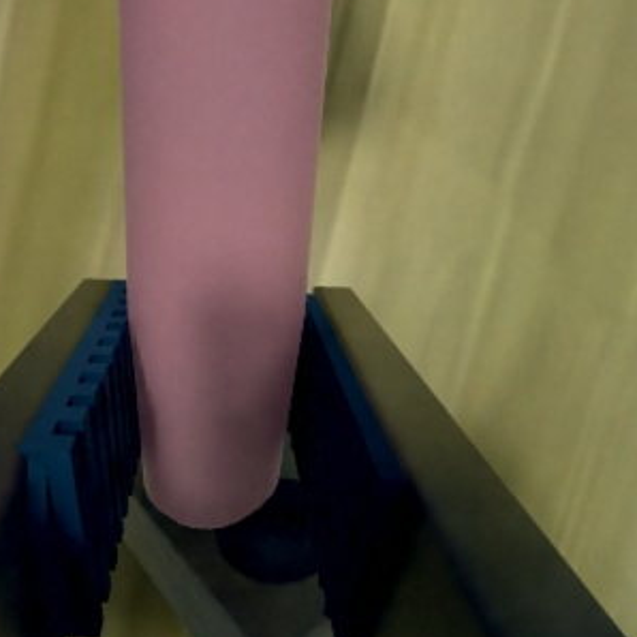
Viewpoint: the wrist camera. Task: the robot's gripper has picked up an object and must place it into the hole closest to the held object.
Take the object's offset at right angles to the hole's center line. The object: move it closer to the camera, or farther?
Farther
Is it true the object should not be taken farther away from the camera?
No
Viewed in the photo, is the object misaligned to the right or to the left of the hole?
Left
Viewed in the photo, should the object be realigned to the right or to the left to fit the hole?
Right
